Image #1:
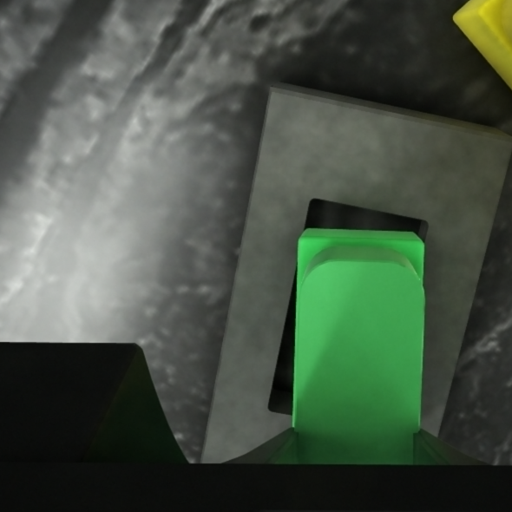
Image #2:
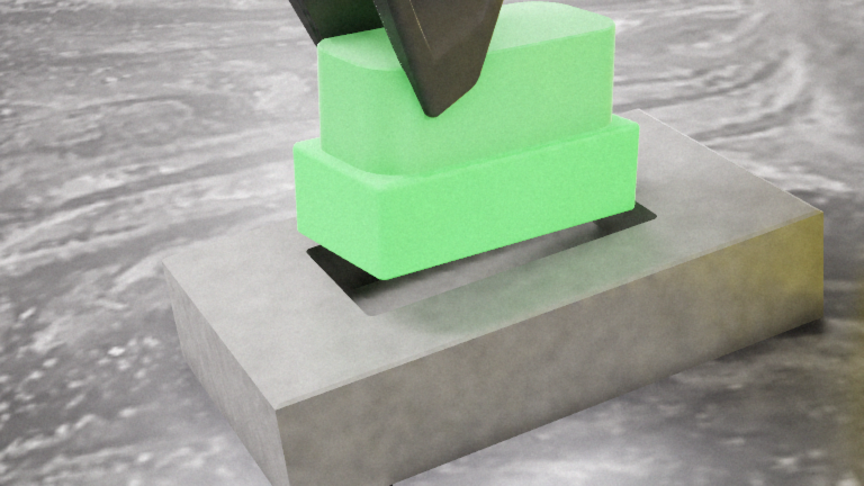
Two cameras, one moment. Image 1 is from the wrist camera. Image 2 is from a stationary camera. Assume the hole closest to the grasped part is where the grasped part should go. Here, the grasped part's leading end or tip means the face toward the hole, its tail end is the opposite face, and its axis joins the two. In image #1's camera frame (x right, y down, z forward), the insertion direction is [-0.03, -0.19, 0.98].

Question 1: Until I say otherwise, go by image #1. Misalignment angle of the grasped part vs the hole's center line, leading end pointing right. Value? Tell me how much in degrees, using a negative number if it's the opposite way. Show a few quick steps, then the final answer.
Leading end at [356, 342]
30 mm back along its center line: [357, 380]
If it were straight, that would be at [359, 398]
The difference has a component of 0.7 px left
At about 4.27 px/mm, that's 0.7 / 4.27 = 0.2 mm
Its tail end leans asin(0.2 / 30) = 0° that way
Answer: 0
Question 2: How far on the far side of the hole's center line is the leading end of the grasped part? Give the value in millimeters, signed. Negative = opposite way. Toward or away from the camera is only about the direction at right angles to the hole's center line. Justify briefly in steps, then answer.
Image #1: leading end at [356, 342], hole at [346, 318]
Image #2: leading end at [468, 219], hole at [480, 233]
Let g be the gap along the axis, d the offset away from image #1's camera, and s the offset to the right in image #1
s ≈ 2.5 mm
In image #1 it looks 6.6 mm out along the axis: 0.39 g + 0.92 d - 0.02 s = 6.6
In image #2 it looks 3.2 mm out along the axis: 0.89 g - 0.29 d - 0.36 s = 3.2
Solving: g = 6.1 mm, d = 4.6 mm
Answer: 4.6
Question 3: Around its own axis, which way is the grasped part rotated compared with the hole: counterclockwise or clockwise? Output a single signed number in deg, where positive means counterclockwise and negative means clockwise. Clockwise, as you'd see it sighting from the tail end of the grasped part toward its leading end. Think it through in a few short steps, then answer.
Across its leading end, its midline runs from [299, 340] to [412, 344]
Matched to the hole, that would run from [301, 331] to [410, 353]
So it's rolled about 10° counterclockwise
Answer: 10
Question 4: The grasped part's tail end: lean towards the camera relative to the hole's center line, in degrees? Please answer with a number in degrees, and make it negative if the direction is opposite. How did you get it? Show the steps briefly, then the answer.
If it were straight, the grasped part would be seen about 25° from end-on
It's seen about 17° from end-on
Its tail end leans 25 - 17 = 8° closer to the camera, so its leading end points farther from the camera
Answer: 8
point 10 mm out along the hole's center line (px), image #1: [346, 333]
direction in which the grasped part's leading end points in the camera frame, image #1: [-0.02, -0.05, 1.00]
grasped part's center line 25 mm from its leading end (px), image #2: [469, 100]
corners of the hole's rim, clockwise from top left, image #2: [303, 250], [575, 161], [660, 217], [369, 318]
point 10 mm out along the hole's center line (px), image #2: [475, 190]
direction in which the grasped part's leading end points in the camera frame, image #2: [0.00, 0.93, 0.38]
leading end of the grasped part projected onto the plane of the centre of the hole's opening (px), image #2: [472, 245]
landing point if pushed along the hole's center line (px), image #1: [355, 333]
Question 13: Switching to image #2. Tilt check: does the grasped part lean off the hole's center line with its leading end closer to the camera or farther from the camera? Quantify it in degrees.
closer, 6 deg
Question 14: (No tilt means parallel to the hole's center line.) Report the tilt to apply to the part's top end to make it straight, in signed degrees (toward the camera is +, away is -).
+6°
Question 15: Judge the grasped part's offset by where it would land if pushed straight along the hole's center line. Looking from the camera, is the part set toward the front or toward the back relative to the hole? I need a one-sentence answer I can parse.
It is set toward the front.
